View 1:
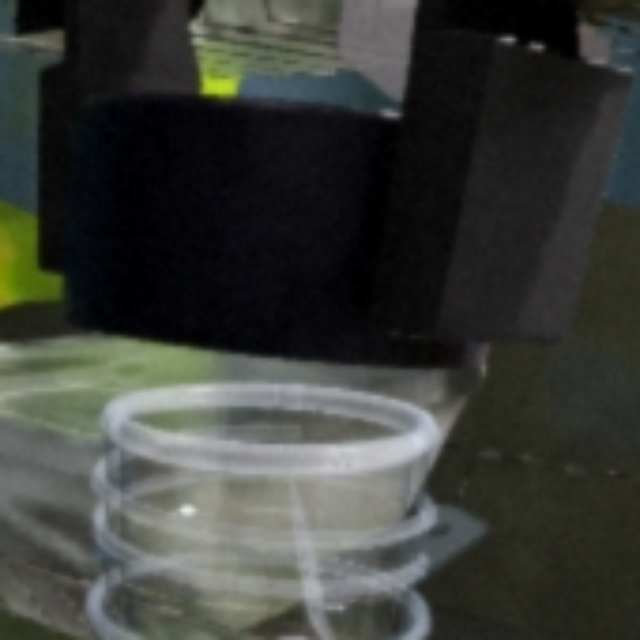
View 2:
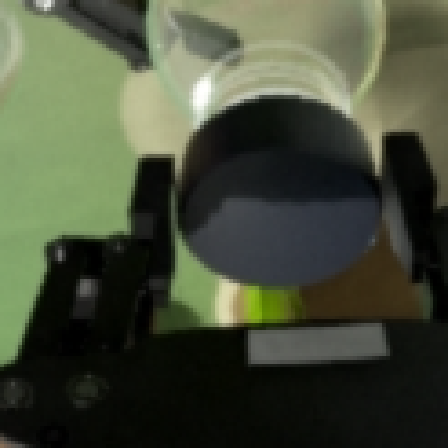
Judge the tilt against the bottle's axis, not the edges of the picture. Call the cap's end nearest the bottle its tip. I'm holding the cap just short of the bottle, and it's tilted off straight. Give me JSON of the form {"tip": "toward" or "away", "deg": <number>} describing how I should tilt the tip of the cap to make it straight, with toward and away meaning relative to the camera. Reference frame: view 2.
{"tip": "away", "deg": 4.8}
